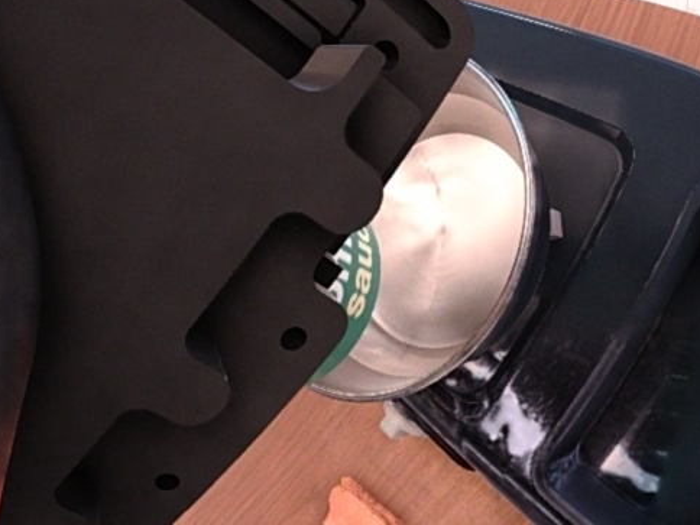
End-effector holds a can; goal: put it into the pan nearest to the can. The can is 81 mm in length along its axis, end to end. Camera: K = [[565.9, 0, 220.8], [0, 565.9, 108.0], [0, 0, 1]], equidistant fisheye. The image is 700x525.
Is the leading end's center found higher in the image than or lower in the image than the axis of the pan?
lower
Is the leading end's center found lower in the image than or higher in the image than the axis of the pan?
lower
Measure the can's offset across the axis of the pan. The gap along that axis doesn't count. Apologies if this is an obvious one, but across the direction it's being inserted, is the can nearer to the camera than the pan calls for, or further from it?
further
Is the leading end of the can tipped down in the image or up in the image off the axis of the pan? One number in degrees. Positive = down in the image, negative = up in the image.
10.9
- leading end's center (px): [291, 290]
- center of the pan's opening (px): [360, 213]
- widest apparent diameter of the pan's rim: 351 px
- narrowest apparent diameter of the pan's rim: 269 px
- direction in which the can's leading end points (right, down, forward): [0.70, 0.50, 0.50]
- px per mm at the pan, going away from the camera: 2.4
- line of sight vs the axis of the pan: 40.7°
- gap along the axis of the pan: 14.3 mm
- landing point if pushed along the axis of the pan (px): [321, 295]
